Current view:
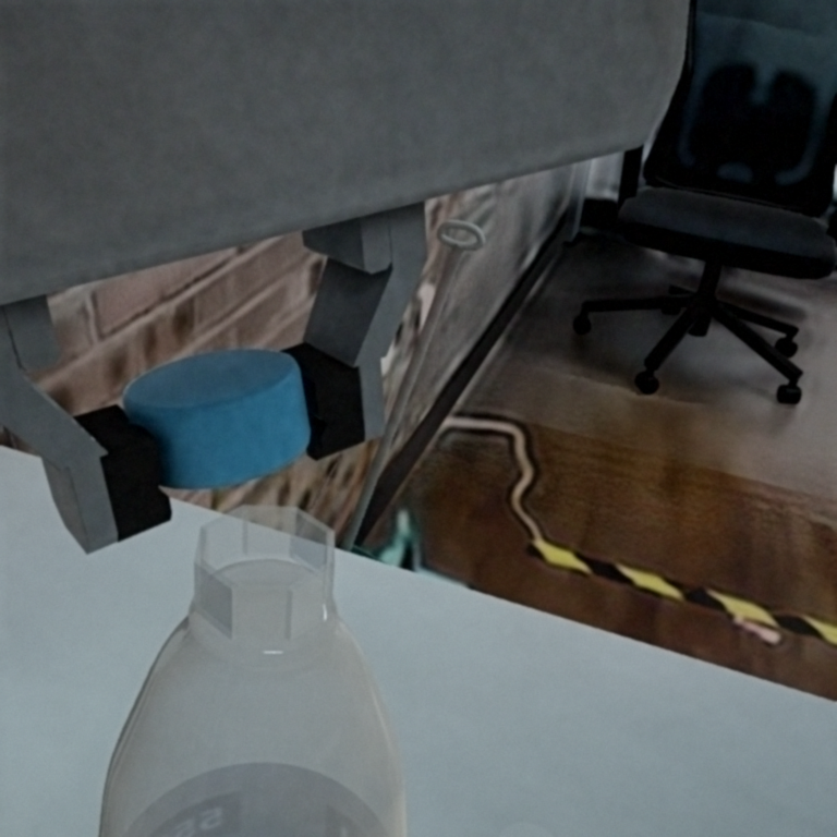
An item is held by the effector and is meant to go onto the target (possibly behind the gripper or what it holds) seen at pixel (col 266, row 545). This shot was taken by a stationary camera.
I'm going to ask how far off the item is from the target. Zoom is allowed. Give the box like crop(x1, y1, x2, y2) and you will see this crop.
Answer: crop(80, 260, 460, 640)
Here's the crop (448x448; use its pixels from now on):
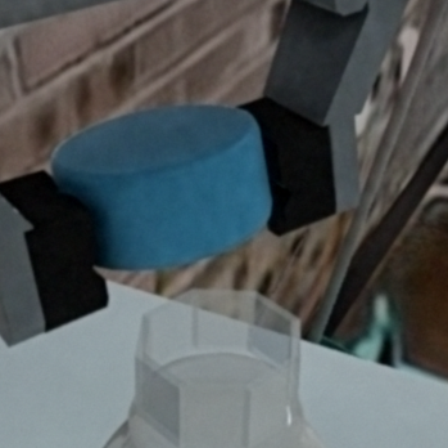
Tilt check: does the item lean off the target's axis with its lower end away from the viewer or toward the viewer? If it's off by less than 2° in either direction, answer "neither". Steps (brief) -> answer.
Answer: If it were straight, the item would be seen about 58° from end-on
It's seen about 67° from end-on
Its rear end leans 67 - 58 = 9° away from the viewer, so its lower end points toward the viewer
Answer: Toward
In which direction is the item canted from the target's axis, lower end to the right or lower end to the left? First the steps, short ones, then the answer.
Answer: Lower end at (173, 227)
10 mm back along its center line: (160, 167)
If it were straight, that would be at (174, 170)
The difference has a component of 13.6 px to the left
At about 6.81 px/mm, that's 13.6 / 6.81 = 2.0 mm
Its rear end leans asin(2.0 / 10) = 12° that way, so its lower end points to the right
Answer: Right
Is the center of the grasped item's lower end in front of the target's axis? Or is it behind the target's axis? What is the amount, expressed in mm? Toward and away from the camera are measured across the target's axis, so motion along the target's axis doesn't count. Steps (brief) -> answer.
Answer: Lower end at (173, 227), target at (219, 336)
Gap along the axis ≈ 10.4 mm
Pushed straight on, it lands at (173, 282)
Its miss has a component of 54.2 px away from the viewer
Scale that way ≈ 3.91 px/mm
Offset = 54.2 / 3.91 = 13.9 mm
Answer: Behind, 13.9 mm
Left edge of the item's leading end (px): (71, 244)
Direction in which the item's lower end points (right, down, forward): [0.11, 0.92, 0.39]
